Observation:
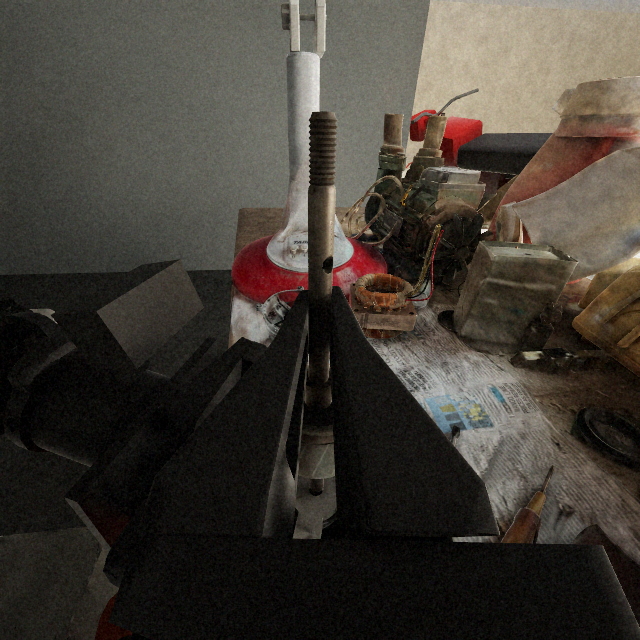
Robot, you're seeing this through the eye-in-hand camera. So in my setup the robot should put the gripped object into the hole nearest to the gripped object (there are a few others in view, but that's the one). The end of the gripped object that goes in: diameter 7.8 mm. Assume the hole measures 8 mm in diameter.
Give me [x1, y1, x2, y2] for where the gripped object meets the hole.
[260, 420, 360, 520]
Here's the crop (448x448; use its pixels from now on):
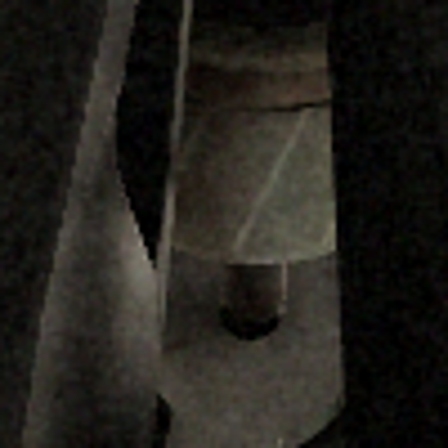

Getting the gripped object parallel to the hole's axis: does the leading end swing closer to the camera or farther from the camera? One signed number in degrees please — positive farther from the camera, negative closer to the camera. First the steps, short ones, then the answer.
Leading end at [253, 292]
30 mm back along its center line: [256, 136]
If it were straight, that would be at [257, 155]
The difference has a component of 19.9 px farther from the camera
At about 8.45 px/mm, that's 19.9 / 8.45 = 2.4 mm
Its top leans asin(2.4 / 30) = 5° that way, so its leading end points closer to the camera
Answer: +5
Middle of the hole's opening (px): [250, 305]
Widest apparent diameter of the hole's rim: 68 px
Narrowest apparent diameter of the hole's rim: 64 px
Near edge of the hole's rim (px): [249, 339]
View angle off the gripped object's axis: 30°
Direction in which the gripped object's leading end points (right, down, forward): [-0.02, 0.87, 0.50]
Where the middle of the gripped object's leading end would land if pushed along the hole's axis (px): [253, 310]
